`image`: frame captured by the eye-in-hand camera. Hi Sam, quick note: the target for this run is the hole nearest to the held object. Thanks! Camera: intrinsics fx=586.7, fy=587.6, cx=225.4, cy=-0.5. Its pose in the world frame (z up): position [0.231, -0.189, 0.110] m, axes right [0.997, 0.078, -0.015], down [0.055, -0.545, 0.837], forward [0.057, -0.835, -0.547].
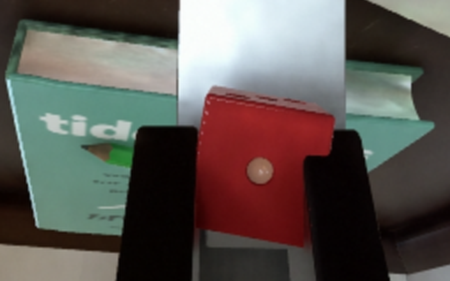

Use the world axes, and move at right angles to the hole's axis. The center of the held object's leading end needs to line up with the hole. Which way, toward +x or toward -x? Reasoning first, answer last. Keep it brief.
Move to the right ≈ 0.9 mm, along [1.00, 0.09, -0.01]
Move toward the bottom of the picture ≈ 7.6 mm, along [0.05, -0.47, 0.88]
x: 0.9 × 1.0 + 7.6 × 0.05 = 1.3 mm
Final answer: +x
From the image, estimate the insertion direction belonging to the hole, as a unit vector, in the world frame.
[0.08, -0.88, -0.47]
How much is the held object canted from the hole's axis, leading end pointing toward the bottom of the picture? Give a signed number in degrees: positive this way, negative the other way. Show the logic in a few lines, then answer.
Leading end at [255, 148]
10 mm back along its center line: [258, 162]
If it were straight, that would be at [258, 162]
The difference has a component of 0.5 px toward the bottom of the picture
At about 8.63 px/mm, that's 0.5 / 8.63 = 0.1 mm
Its rear end leans asin(0.1 / 10) = 1° that way, so its leading end points toward the top of the picture
Final answer: -1
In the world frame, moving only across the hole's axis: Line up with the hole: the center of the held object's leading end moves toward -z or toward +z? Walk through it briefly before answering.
Move to the right ≈ 0.9 mm, along [1.00, 0.09, -0.01]
Move toward the bottom of the picture ≈ 7.6 mm, along [0.05, -0.47, 0.88]
z: 0.9 × -0.01 + 7.6 × 0.88 = 6.7 mm
Final answer: +z
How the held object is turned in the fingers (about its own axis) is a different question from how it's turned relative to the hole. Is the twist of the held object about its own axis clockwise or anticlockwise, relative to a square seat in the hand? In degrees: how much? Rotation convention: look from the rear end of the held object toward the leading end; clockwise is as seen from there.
Clockwise, 10°
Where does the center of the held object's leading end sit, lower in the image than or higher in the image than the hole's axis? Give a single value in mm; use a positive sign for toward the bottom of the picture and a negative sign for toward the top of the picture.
-7.6
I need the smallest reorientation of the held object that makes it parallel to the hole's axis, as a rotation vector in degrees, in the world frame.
[0, 0, 0]
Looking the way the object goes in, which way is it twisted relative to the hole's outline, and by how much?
Clockwise, 9°
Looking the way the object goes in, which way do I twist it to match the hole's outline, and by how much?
Counterclockwise, 9°
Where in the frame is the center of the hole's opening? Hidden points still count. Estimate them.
[260, 192]
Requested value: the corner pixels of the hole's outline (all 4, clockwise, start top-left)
[207, 136], [314, 138], [314, 249], [205, 247]
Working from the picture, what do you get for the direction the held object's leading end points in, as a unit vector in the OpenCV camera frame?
[0.01, 0.08, 1.00]
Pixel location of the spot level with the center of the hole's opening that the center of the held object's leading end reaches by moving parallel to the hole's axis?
[253, 139]
